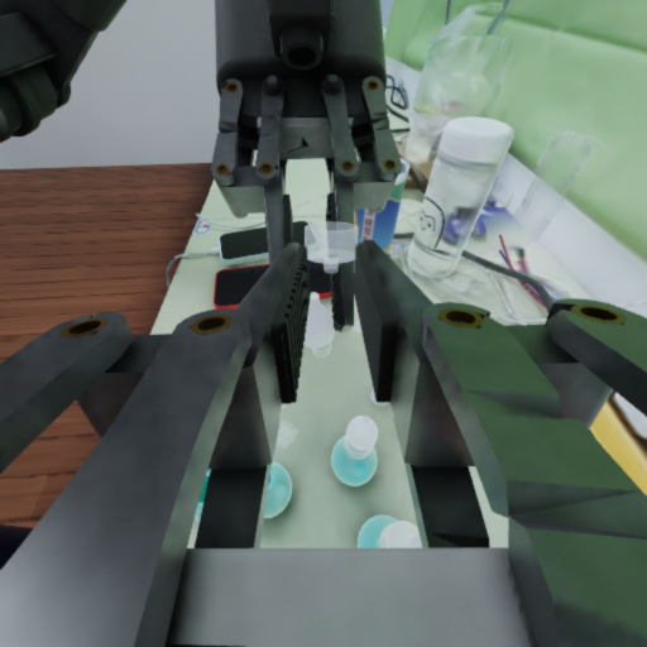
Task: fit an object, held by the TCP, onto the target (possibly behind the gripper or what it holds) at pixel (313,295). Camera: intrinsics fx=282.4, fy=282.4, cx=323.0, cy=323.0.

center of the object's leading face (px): (331, 271)
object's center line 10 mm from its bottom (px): (331, 245)
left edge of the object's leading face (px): (324, 271)
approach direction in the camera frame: [0.00, 0.64, 0.77]
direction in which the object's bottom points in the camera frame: [0.00, 0.87, 0.49]
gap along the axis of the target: 1.52 cm
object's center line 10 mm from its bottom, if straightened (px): (331, 249)

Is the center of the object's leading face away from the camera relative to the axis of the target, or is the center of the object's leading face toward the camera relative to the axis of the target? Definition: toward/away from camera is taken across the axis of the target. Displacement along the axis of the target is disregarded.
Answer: toward

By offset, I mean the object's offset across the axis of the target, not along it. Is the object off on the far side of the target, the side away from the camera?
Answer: No

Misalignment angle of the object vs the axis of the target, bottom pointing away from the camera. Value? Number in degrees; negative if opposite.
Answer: -21.1

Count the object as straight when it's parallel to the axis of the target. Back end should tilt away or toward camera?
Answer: toward
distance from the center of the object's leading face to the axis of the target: 0.73 cm
